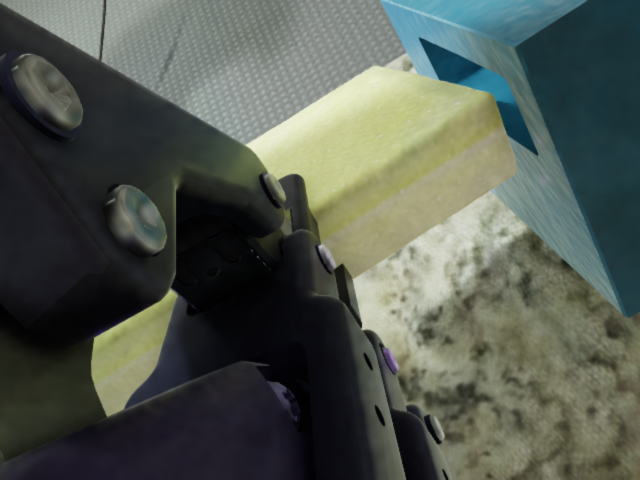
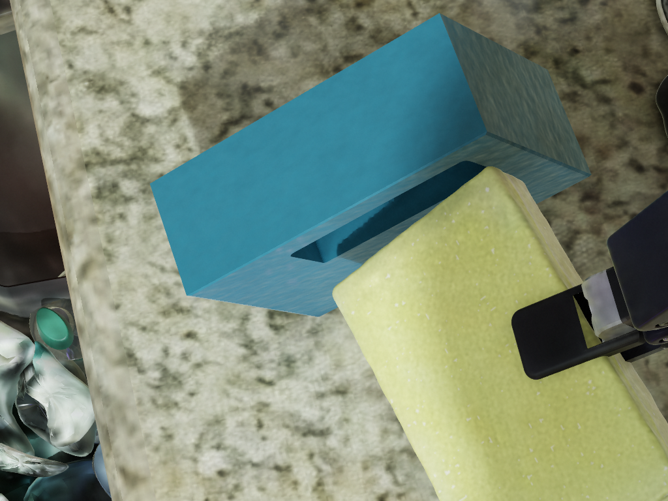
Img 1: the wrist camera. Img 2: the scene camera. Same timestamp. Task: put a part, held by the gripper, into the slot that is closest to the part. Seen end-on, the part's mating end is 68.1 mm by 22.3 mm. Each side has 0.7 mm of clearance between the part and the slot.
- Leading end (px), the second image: x=423, y=232

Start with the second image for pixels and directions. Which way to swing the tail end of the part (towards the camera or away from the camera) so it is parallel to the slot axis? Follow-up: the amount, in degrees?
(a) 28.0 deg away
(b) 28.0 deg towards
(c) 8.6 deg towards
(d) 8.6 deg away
d

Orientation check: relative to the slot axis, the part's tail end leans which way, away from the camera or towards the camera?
Towards
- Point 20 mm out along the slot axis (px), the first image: x=410, y=124
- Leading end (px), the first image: x=439, y=107
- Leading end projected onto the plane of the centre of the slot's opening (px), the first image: x=477, y=83
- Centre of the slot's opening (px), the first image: x=469, y=87
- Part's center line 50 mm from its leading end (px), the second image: x=496, y=361
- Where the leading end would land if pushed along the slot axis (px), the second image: x=410, y=198
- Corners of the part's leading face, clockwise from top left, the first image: x=377, y=61, x=497, y=89, x=523, y=169, x=402, y=119
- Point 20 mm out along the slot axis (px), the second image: x=412, y=269

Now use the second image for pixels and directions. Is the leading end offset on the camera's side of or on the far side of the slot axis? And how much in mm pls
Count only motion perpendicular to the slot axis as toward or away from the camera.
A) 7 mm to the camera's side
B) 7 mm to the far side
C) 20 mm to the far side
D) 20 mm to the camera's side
A

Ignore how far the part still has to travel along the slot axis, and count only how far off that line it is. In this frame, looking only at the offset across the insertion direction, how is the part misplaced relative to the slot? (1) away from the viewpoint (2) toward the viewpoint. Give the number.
2
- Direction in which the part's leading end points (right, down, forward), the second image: [-0.42, -0.79, 0.45]
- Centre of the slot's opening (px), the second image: x=391, y=213
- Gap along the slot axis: 12 mm

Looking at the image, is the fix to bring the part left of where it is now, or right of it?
The fix is to bring it left.

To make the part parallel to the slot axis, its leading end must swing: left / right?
Right
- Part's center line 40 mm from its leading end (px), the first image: x=319, y=182
